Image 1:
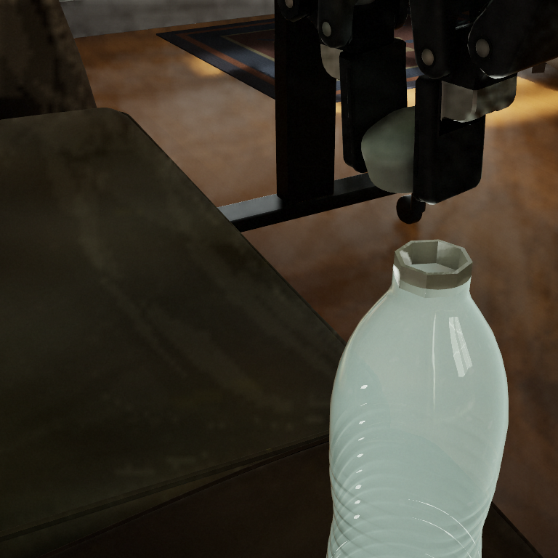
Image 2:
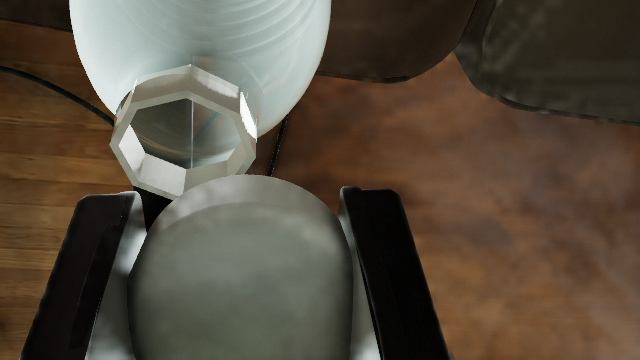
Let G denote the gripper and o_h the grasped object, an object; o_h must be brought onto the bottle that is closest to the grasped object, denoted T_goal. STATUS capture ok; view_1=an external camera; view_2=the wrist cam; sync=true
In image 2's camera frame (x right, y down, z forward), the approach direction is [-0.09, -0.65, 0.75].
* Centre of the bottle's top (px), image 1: (433, 256)
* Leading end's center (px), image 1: (415, 163)
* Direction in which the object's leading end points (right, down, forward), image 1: [0.32, 0.69, 0.65]
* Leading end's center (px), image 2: (248, 274)
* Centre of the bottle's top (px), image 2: (184, 151)
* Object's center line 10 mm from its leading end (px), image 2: (247, 313)
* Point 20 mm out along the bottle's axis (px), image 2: (173, 235)
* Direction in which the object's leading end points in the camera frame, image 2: [-0.09, -0.32, 0.94]
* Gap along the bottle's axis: 28 mm
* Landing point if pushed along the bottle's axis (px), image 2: (248, 149)
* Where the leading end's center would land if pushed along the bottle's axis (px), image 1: (409, 243)
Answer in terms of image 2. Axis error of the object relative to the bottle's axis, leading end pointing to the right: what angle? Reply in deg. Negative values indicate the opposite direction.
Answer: 3
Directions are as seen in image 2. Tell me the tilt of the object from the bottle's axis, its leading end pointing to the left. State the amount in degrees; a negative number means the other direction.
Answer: -3
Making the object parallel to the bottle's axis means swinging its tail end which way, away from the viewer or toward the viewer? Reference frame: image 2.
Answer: Away
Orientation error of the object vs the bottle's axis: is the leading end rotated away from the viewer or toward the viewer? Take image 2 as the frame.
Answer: Away
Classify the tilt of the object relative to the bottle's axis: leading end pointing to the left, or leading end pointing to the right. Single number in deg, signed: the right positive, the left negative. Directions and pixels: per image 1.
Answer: 15
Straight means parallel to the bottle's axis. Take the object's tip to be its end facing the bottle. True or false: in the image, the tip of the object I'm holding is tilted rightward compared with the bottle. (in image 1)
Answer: True
